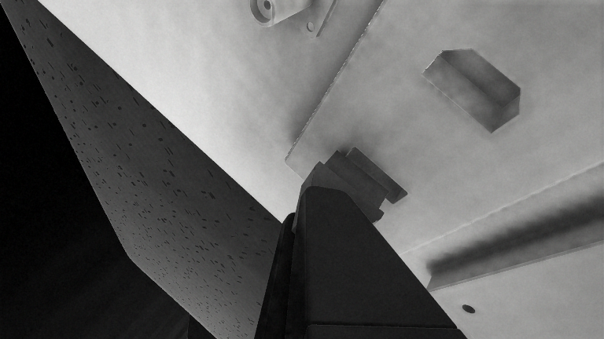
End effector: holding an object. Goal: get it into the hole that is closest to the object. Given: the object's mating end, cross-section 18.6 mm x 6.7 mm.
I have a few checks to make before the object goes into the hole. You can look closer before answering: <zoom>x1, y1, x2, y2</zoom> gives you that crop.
<zoom>290, 110, 440, 260</zoom>
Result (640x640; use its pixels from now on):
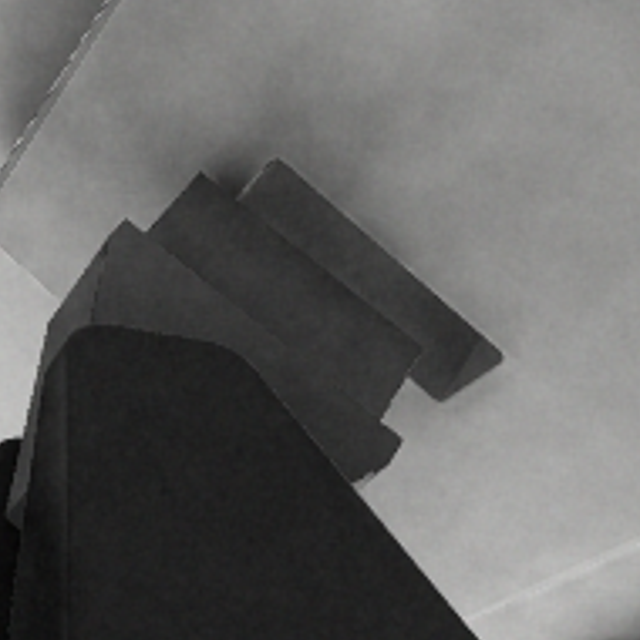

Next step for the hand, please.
Swing the object's rear end 6 degrees further from the camera, pivoting on its leading end. Twist it 3 degrees clockwise, as seen from its rear end. Move the object 3.6 mm to the right and 2.6 mm nearer to the camera. Then guide it straight in.

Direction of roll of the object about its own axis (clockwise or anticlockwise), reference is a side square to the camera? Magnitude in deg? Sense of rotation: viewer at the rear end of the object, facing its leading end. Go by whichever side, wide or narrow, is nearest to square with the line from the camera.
clockwise, 4 degrees

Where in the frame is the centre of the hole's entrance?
(358, 282)

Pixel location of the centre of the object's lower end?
(286, 287)

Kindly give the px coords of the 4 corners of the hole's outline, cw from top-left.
(275, 156), (505, 357), (437, 403), (222, 214)

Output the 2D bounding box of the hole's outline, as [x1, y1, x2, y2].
[222, 156, 505, 403]

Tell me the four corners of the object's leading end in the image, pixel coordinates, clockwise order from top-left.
(200, 171), (424, 347), (368, 398), (156, 230)

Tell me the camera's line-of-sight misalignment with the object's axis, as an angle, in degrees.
42 degrees

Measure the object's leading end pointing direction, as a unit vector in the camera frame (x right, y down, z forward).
[0.51, -0.53, 0.68]
